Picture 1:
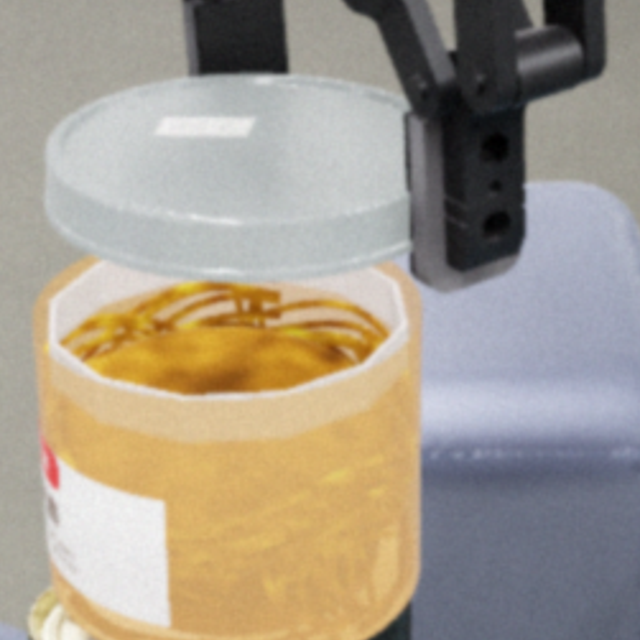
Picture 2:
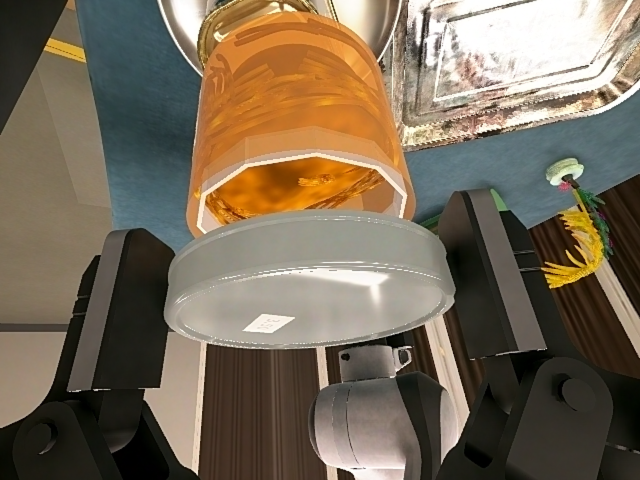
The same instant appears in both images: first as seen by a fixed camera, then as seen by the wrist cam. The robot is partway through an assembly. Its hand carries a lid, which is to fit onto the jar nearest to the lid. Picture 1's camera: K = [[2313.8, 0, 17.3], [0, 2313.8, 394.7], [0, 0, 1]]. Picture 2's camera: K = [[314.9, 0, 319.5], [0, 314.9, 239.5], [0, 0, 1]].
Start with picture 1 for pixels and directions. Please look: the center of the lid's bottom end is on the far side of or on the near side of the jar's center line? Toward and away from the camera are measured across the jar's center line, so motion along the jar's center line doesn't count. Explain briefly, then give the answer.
Picture 1: leading end at x=248, y=198, jar at x=225, y=311
Picture 2: leading end at x=311, y=282, jar at x=304, y=225
Let g be the gap along the axis, d the offset away from picture 1's camera, and s the offset to the right in picture 1
s ≈ 5.5 mm
In picture 1 it looks 23.3 mm out along the axis: 0.89 g + 0.45 d = 23.3
In picture 2 it looks 0.7 mm across the axis (right is positive): -0.91 d + 0.42 s = 0.7
Solving: g = 25.3 mm, d = 1.8 mm
So: Far side
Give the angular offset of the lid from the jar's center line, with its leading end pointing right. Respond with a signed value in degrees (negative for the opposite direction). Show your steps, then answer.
Leading end at x=248, y=198
10 mm back along its center line: x=248, y=154
If it were straight, that would be at x=247, y=154
The difference has a component of 1.0 px right
At about 4.86 px/mm, that's 1.0 / 4.86 = 0.2 mm
Its rear end leans asin(0.2 / 10) = 1° that way, so its leading end points left
So: -1
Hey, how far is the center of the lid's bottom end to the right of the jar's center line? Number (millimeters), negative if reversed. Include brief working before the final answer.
Leading end at x=248, y=198, jar at x=225, y=311
Gap along the axis ≈ 25.3 mm
Pushed straight on, it lands at x=250, y=306
Its miss has a component of 25.6 px right
Scale that way ≈ 4.69 px/mm
Offset = 25.6 / 4.69 = 5.5 mm
So: +5.5
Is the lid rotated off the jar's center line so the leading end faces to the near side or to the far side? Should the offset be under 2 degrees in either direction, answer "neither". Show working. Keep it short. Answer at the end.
If it were straight, the lid would be seen about 66° from end-on
It's seen about 67° from end-on
Its rear end leans 67 - 66 = 1° to the far side, so its leading end points to the near side
So: neither
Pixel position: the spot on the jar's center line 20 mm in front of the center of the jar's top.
x=222, y=226
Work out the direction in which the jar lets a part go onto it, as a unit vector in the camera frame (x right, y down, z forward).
[0.07, 0.87, 0.48]
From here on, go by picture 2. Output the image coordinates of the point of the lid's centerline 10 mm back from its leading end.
x=313, y=312
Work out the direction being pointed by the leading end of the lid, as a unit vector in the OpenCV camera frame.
[-0.08, -0.87, 0.49]
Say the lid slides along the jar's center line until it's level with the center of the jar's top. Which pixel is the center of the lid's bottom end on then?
x=305, y=217
